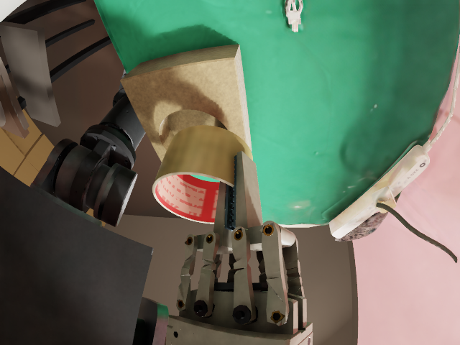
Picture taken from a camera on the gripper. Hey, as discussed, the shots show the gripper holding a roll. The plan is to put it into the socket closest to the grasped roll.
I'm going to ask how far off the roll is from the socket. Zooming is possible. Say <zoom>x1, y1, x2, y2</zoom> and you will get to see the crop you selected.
<zoom>70, 30, 310, 270</zoom>
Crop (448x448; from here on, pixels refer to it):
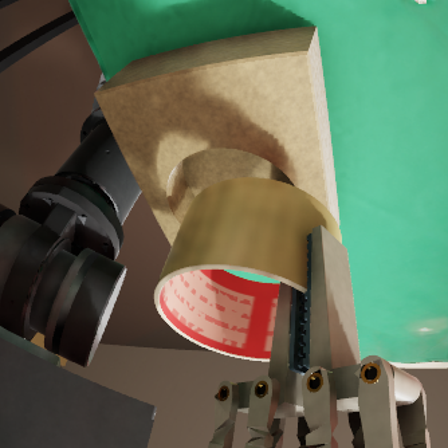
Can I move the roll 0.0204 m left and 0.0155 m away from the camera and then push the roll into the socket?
Yes. It's already straight, so go ahead.
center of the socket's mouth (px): (232, 207)
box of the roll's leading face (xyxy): [185, 176, 341, 285]
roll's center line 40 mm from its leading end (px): (246, 305)
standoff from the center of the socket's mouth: 0.0315 m
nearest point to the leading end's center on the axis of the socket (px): (218, 246)
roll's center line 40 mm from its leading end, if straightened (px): (245, 304)
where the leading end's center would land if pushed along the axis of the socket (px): (272, 198)
